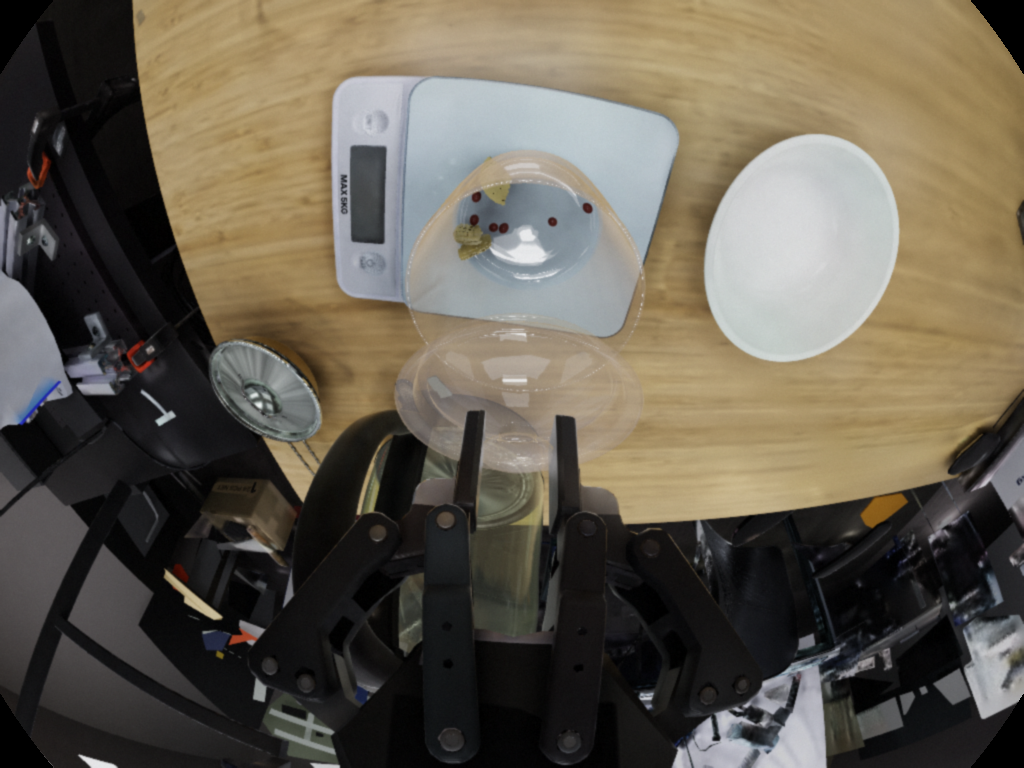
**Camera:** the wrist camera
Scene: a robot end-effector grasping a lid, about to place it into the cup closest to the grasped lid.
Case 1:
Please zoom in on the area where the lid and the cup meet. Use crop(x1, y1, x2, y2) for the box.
crop(240, 90, 800, 650)
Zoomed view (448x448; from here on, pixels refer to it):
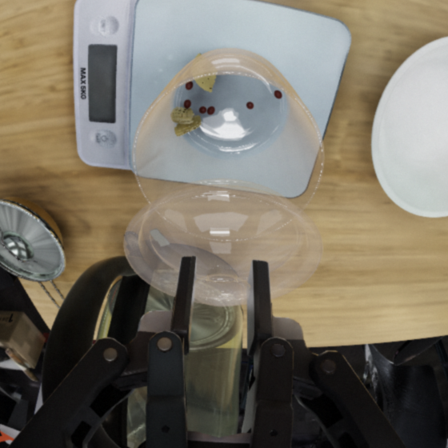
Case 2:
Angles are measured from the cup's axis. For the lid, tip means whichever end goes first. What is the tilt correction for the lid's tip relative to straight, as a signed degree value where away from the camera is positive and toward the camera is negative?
+13°
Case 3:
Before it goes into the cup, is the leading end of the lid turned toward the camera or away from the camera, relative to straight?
toward
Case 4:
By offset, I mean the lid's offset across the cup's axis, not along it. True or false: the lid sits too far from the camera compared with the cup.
True
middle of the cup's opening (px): [227, 167]
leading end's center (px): [223, 238]
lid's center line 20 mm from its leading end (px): [222, 273]
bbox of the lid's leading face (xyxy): [142, 177, 305, 279]
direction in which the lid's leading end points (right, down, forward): [0.04, -0.79, 0.61]
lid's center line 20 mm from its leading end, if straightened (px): [222, 267]
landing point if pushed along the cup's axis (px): [224, 226]
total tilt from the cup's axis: 13 degrees
